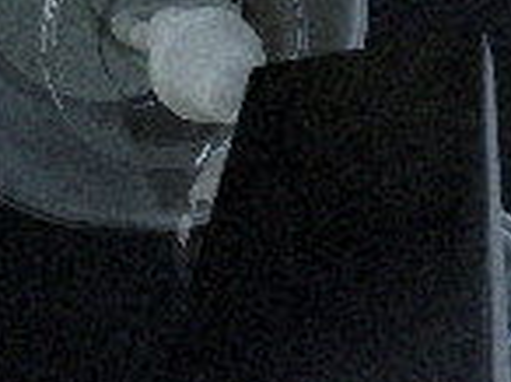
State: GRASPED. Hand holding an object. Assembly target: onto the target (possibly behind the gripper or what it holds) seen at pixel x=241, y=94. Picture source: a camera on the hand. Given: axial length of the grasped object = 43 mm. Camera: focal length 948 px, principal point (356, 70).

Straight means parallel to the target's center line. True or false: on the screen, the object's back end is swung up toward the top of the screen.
False
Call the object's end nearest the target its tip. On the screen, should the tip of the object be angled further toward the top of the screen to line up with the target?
No
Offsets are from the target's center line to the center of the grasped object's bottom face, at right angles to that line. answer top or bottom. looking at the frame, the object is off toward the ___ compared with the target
bottom
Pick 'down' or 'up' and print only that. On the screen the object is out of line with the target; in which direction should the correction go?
up
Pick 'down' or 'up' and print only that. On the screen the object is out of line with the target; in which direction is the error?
down
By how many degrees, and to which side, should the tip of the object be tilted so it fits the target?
12° to the right
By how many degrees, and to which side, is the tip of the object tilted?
12° to the left
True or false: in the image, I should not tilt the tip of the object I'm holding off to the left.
True
